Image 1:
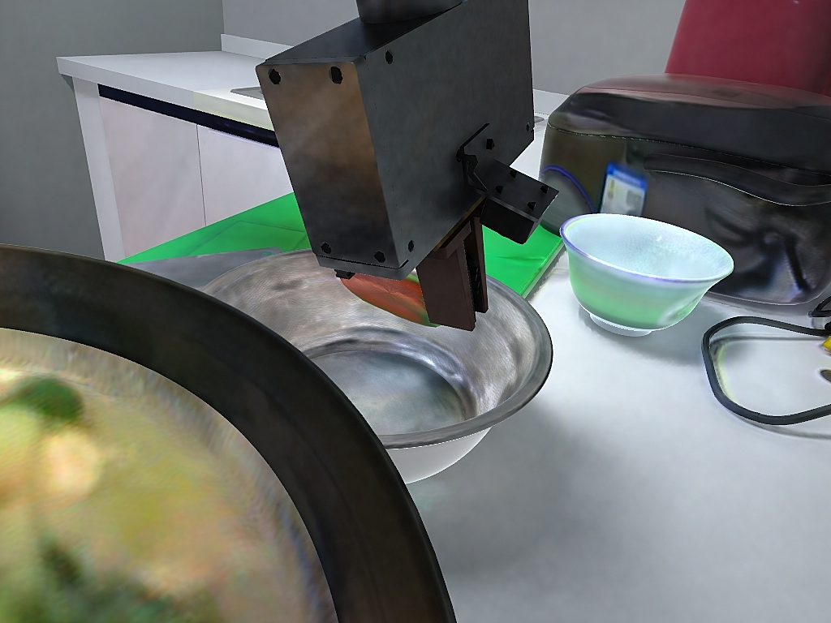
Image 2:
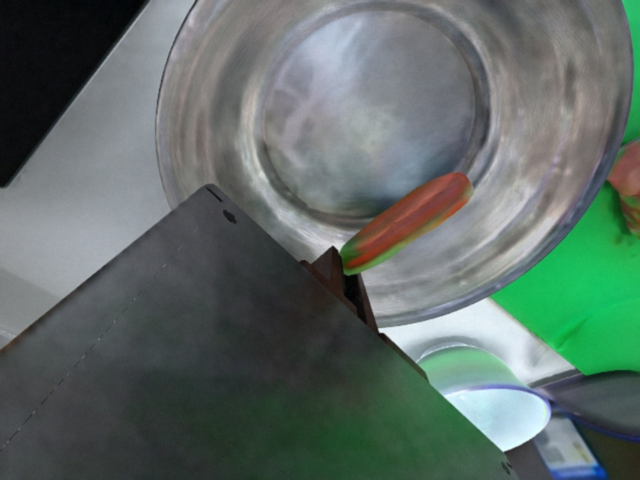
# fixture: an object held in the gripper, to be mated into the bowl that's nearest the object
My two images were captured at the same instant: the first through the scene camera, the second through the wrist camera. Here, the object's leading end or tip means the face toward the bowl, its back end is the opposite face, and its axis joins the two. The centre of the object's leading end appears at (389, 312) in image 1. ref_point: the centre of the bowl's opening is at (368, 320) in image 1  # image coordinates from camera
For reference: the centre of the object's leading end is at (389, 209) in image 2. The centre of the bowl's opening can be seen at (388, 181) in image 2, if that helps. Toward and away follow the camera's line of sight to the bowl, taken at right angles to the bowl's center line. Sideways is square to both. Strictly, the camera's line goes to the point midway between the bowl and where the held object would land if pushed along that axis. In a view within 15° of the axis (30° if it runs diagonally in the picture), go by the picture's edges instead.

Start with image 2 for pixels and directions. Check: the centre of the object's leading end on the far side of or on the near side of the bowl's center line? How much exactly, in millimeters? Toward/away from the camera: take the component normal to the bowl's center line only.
far side, 13.0 mm

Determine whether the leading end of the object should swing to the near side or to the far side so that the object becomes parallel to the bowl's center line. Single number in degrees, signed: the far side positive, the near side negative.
4.3

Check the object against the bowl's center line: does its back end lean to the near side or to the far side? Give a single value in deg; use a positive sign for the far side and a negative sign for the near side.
4.3

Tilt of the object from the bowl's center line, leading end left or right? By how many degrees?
right, 4.5°

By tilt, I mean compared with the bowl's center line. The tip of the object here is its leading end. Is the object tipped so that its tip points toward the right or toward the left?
Its tip points toward the right.
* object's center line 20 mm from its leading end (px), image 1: (395, 282)
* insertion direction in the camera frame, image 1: [-0.09, 0.87, 0.48]
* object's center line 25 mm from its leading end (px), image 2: (397, 244)
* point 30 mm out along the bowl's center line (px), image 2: (401, 216)
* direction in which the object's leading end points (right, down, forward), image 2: [-0.01, -0.69, 0.72]
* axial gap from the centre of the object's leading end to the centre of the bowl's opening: 4.1 mm
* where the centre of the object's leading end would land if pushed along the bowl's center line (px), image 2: (388, 205)
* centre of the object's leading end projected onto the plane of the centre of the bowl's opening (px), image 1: (389, 317)

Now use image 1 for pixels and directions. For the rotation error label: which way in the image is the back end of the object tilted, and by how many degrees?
Right, 6.2°

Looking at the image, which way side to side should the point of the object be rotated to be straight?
Right

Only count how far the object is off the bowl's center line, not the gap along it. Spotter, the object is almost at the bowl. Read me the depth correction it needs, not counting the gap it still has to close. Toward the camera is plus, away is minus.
+5.1 mm

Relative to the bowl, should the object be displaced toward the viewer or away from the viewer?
Toward the viewer
